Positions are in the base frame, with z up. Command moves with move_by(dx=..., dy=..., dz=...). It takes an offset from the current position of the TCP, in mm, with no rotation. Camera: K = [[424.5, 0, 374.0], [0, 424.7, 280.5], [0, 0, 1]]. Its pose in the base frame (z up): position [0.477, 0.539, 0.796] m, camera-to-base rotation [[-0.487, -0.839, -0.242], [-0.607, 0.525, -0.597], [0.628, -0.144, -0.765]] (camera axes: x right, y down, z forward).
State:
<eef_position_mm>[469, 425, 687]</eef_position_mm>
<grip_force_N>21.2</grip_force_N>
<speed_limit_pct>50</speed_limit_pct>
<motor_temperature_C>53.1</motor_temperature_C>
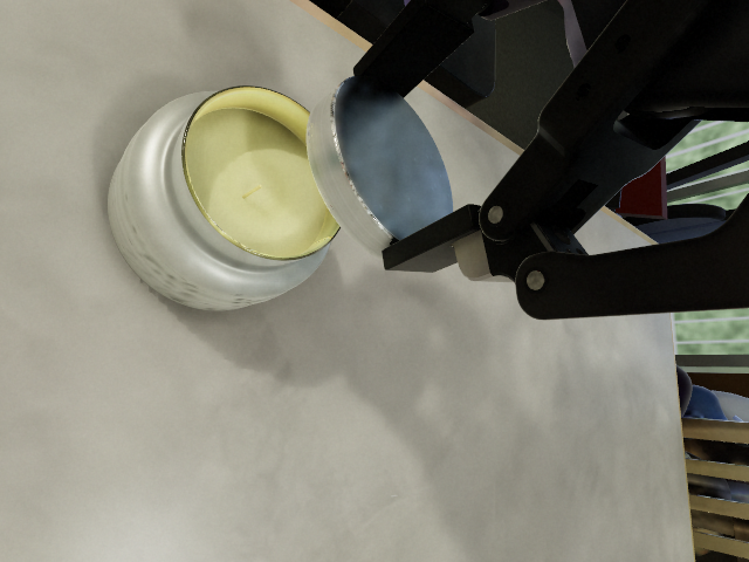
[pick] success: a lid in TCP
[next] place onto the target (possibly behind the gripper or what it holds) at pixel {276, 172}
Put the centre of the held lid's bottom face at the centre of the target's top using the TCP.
move_by(dx=18, dy=28, dz=-11)
